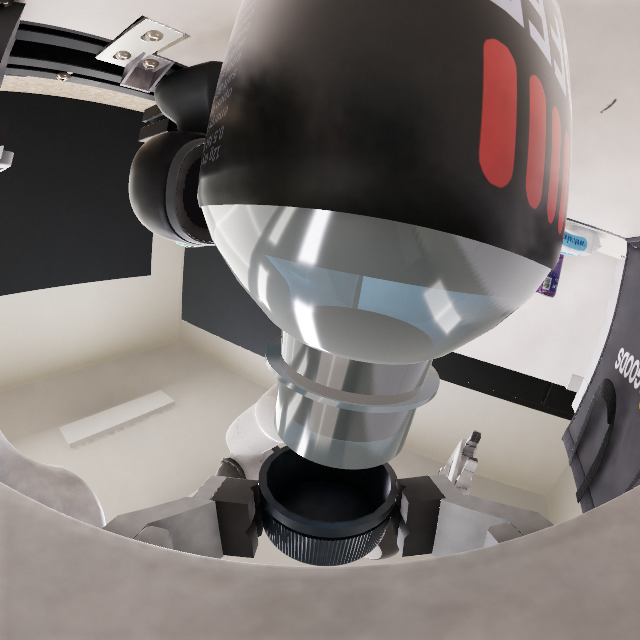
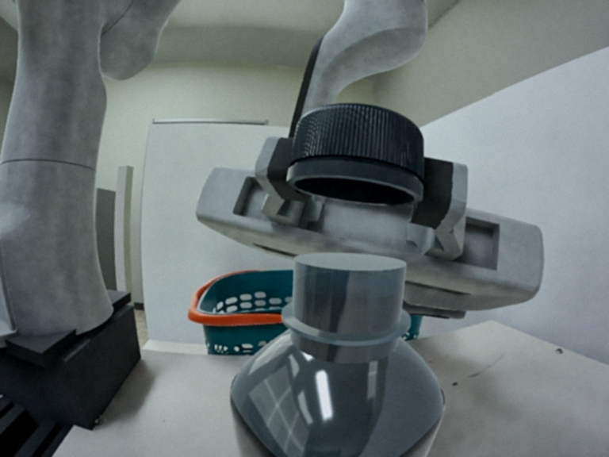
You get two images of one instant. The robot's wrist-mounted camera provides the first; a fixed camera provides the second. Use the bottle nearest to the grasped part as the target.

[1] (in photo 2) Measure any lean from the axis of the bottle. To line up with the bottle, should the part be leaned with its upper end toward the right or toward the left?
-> Its upper end should be leaned toward the left.
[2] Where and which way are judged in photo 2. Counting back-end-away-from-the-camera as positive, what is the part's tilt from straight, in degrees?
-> 3 degrees
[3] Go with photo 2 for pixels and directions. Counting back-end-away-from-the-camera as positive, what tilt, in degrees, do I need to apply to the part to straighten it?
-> -3 degrees
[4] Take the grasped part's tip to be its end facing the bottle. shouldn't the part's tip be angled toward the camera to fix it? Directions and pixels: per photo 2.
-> no
